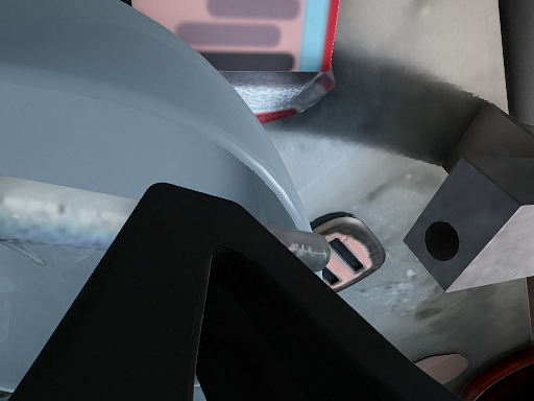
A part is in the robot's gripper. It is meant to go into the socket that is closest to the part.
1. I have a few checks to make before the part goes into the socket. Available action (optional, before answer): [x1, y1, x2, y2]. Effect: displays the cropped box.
[234, 101, 534, 401]
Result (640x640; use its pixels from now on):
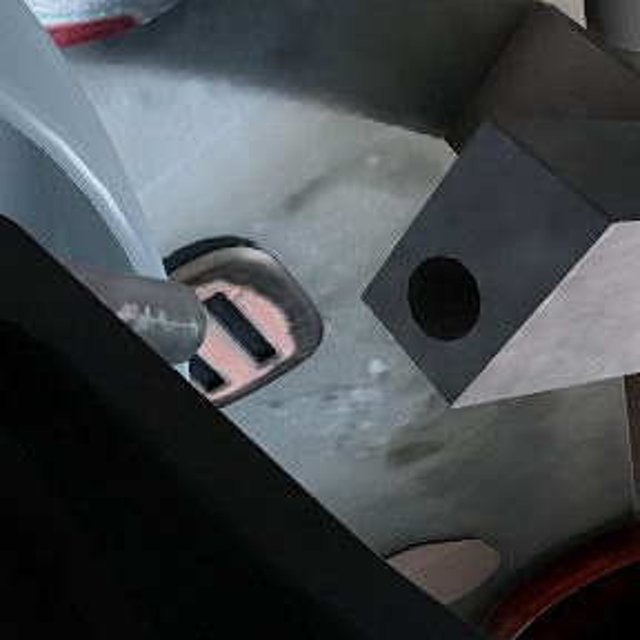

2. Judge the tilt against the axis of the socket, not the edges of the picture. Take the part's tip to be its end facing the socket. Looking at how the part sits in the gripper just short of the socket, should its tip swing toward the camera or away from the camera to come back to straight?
Its tip should swing 11.1° toward the camera.

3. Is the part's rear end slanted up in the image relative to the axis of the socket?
Yes

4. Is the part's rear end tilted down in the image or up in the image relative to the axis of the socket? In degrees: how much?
Up, 9.7 degrees
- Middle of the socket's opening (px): [442, 298]
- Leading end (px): [185, 325]
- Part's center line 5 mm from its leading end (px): [145, 319]
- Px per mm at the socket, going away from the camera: 7.7
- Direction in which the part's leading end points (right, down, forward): [0.78, 0.18, 0.59]
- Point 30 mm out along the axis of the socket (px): [224, 321]
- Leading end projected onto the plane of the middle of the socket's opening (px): [442, 298]
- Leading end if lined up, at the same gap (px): [186, 325]
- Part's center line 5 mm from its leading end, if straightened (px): [139, 330]
